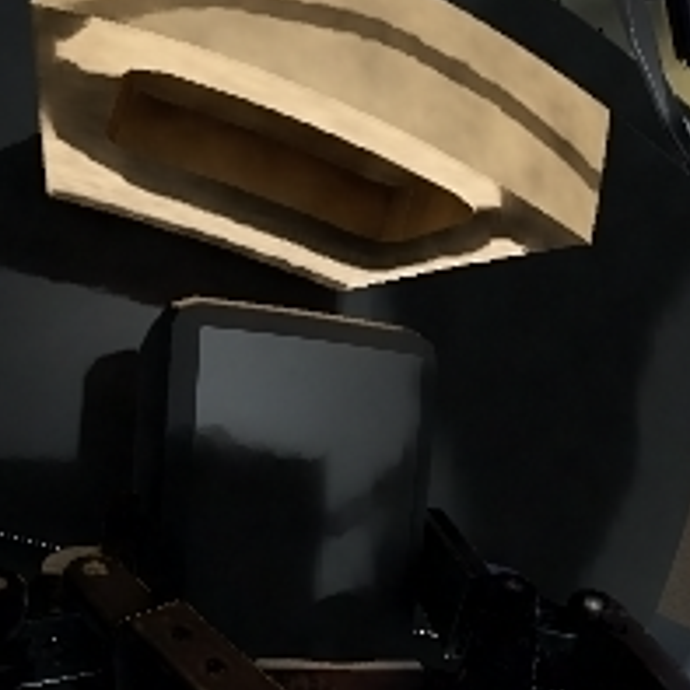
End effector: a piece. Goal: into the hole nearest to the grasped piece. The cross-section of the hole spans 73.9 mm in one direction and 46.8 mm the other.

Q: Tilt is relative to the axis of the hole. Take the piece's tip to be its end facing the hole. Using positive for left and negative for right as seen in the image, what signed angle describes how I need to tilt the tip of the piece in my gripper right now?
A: -13.1°
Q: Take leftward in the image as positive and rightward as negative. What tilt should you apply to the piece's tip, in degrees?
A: -13.1°
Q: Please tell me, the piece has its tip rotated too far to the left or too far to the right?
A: Too far to the left.
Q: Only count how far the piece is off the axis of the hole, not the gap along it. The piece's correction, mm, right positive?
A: -11.2 mm
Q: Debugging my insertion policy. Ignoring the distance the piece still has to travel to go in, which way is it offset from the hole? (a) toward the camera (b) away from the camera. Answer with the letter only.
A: b
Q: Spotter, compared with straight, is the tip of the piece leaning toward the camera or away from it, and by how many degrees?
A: Away from the camera, 2.9°
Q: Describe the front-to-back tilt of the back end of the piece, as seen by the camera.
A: Leaning toward the camera
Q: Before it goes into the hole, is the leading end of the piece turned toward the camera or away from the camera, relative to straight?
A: away
